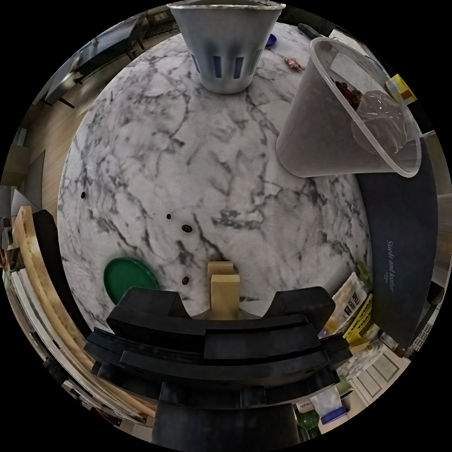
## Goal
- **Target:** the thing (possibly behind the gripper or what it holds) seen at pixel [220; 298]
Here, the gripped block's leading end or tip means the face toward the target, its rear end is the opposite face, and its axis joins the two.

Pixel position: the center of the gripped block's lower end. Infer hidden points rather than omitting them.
(225, 306)

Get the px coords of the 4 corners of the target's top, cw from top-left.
(207, 265), (233, 265), (232, 324), (210, 324)

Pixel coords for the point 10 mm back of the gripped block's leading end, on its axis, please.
(225, 312)

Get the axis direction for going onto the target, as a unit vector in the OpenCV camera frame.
[-0.02, -0.09, 1.00]

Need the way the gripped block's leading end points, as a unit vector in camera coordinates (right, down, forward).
[0.00, -0.14, 0.99]

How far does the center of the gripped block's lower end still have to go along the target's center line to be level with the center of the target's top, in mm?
7 mm

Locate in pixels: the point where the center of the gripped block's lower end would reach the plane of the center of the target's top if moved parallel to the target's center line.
(225, 302)

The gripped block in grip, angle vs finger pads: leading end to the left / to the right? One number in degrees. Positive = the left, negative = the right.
-0.4

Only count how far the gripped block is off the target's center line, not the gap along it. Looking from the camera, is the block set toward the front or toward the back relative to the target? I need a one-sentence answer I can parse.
It is set toward the back.

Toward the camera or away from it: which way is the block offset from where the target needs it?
Away

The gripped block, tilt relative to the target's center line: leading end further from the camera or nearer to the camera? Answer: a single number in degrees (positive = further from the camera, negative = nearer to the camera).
-2.9

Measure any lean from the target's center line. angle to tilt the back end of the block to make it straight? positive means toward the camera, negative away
+2.9°

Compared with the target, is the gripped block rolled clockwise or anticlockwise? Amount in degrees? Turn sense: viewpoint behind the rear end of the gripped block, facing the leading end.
Clockwise, 0.6°
